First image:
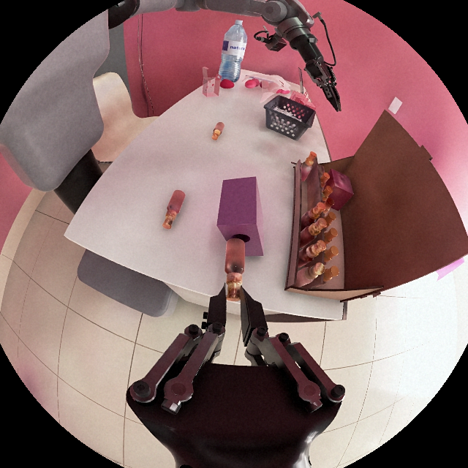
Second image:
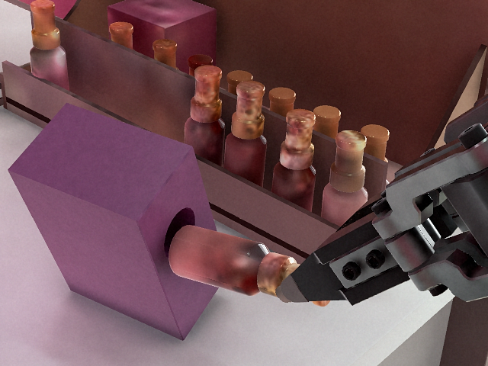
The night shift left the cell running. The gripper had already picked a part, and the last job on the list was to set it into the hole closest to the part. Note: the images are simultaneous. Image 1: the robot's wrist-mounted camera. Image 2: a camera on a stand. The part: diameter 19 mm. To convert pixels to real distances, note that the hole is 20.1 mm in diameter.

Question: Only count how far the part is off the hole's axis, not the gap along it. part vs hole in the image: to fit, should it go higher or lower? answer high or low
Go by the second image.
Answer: high
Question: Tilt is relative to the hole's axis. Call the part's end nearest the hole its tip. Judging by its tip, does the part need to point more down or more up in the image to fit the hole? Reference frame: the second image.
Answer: up
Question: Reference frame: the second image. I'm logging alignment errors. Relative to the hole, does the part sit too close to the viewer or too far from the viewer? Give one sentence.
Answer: It sits too close to the viewer.
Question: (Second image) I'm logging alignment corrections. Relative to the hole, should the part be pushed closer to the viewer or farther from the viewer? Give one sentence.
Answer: It should be pushed farther from the viewer.
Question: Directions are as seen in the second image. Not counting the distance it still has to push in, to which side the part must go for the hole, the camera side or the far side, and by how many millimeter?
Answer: To the far side, 1 mm.
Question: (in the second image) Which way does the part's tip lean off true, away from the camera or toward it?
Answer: Away
